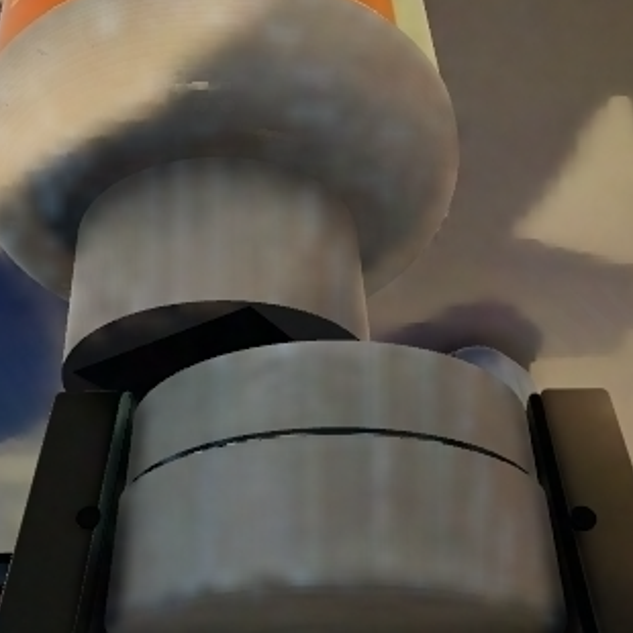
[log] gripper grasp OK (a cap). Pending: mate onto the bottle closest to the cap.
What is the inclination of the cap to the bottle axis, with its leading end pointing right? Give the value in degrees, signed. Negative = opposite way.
3
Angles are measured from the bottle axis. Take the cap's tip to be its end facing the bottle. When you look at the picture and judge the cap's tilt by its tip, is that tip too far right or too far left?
The tip is too far right.
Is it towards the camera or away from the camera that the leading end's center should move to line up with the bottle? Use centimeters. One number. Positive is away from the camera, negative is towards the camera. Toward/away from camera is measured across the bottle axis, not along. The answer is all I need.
-0.15
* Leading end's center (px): (328,438)
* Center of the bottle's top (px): (219,382)
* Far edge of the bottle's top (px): (229,445)
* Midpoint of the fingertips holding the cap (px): (330,442)
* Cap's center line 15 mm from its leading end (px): (332,599)
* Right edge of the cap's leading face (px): (522,438)
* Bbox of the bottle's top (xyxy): [61, 299, 374, 445]
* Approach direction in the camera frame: [-0.05, -0.80, 0.60]
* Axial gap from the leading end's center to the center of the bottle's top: 0.59 cm
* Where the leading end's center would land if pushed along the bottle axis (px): (323,384)
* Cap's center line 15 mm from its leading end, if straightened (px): (341,599)
